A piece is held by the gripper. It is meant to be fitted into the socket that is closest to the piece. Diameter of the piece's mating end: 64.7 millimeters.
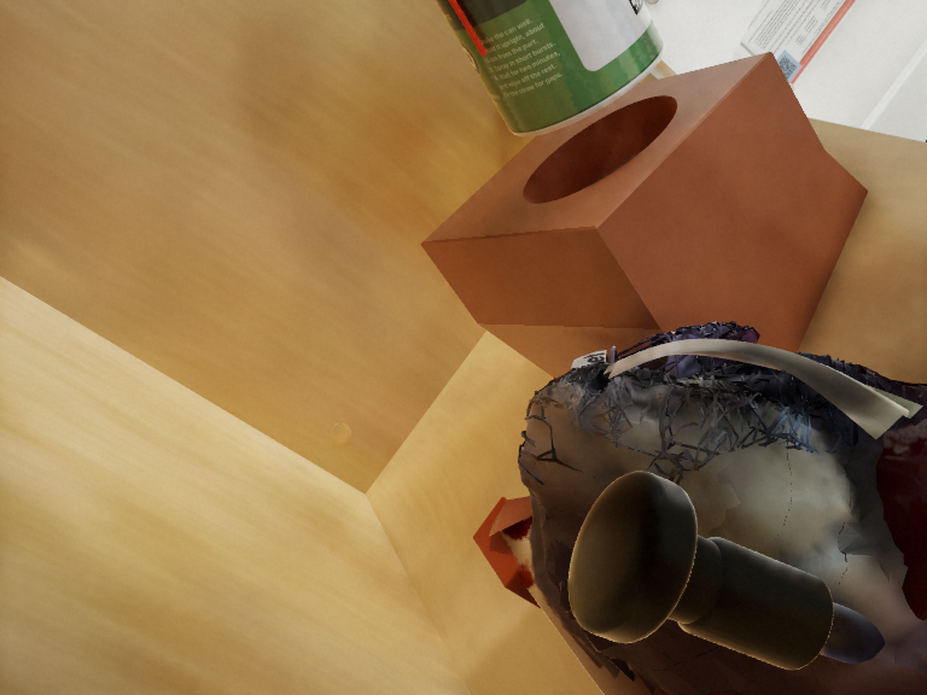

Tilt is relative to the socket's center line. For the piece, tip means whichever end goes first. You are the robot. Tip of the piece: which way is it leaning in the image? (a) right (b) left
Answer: b

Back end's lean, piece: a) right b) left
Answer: a

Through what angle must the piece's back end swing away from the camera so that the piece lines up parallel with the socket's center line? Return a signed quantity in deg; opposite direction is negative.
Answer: 1

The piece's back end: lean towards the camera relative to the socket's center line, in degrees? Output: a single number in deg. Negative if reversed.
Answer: 1

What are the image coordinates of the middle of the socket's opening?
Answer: (598, 148)

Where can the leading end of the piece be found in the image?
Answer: (587, 91)

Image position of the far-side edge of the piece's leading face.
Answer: (576, 73)

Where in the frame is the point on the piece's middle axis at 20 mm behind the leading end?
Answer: (562, 44)

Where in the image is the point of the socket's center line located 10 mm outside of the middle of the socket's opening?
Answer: (584, 127)

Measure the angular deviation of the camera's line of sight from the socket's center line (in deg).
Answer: 73

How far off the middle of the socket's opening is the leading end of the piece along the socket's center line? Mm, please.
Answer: 21 mm

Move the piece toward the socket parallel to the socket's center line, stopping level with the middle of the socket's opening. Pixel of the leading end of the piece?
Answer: (616, 136)
